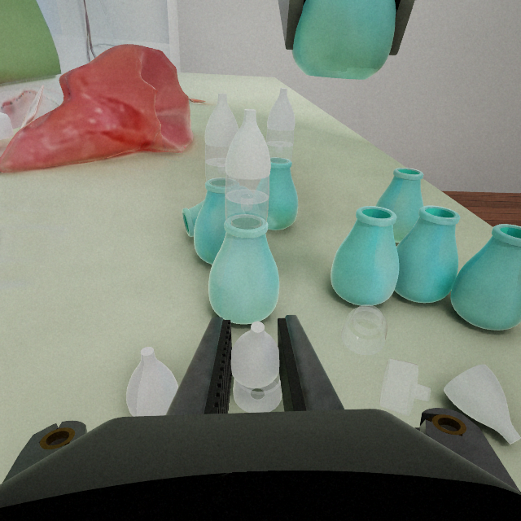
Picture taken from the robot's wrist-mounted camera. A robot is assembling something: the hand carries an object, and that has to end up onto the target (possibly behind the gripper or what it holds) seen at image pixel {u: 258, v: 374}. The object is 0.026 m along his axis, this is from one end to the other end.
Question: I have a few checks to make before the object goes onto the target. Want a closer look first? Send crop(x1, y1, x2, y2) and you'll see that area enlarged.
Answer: crop(170, 290, 310, 430)
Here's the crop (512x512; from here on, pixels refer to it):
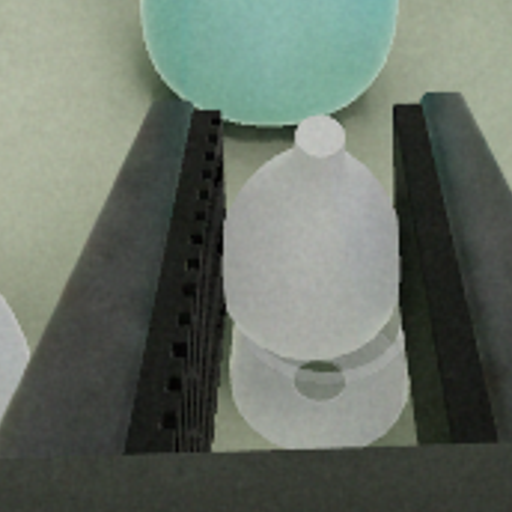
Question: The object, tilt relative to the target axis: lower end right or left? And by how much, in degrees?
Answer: 1° left
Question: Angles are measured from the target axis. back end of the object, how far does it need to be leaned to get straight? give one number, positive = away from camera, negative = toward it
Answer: +16°
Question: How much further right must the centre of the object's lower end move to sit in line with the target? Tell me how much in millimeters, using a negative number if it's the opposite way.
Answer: 1.8
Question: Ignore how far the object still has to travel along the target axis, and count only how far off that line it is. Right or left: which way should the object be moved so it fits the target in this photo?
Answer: right
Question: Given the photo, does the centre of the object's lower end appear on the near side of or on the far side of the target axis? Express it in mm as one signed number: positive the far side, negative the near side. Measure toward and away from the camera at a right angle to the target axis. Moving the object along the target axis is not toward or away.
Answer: 0.4
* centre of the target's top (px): [324, 309]
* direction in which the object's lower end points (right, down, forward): [-0.05, 0.70, 0.71]
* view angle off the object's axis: 29°
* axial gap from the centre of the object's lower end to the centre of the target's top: 4.7 mm
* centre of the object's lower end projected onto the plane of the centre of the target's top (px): [308, 306]
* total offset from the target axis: 1.8 mm
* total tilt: 16°
